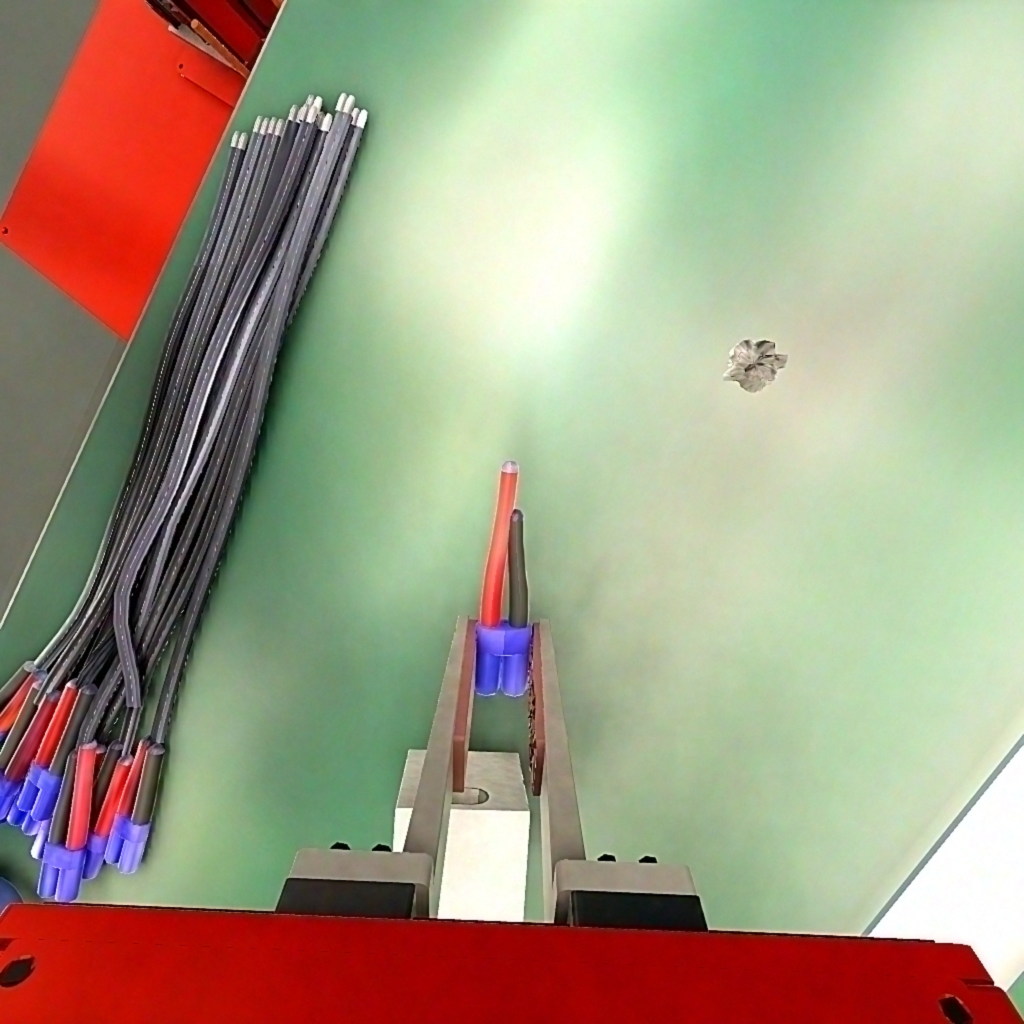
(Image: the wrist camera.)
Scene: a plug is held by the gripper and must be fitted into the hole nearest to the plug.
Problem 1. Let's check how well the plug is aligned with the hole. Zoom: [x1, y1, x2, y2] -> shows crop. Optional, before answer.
[350, 490, 750, 890]
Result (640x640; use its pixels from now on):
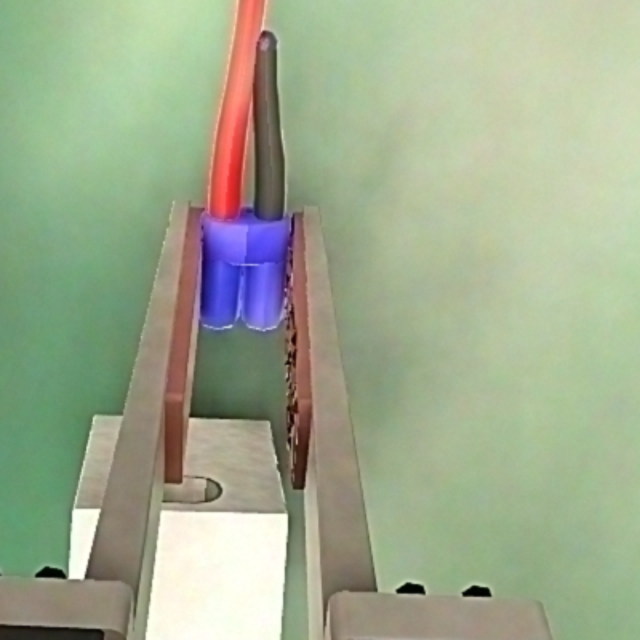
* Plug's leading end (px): (239, 319)
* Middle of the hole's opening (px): (170, 488)
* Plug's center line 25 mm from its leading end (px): (246, 211)
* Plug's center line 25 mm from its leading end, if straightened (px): (247, 200)
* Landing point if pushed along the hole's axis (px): (229, 482)
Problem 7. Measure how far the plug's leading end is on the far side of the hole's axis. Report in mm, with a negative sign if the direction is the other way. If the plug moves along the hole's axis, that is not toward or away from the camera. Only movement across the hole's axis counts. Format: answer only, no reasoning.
4
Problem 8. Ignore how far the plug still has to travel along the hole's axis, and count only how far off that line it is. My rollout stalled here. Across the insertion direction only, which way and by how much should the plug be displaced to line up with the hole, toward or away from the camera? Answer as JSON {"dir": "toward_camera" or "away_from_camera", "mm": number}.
{"dir": "toward_camera", "mm": 4}
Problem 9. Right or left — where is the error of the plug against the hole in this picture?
Right
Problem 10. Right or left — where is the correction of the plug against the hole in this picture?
Left
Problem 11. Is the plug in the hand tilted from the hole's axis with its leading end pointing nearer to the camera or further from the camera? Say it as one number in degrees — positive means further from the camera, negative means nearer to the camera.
16
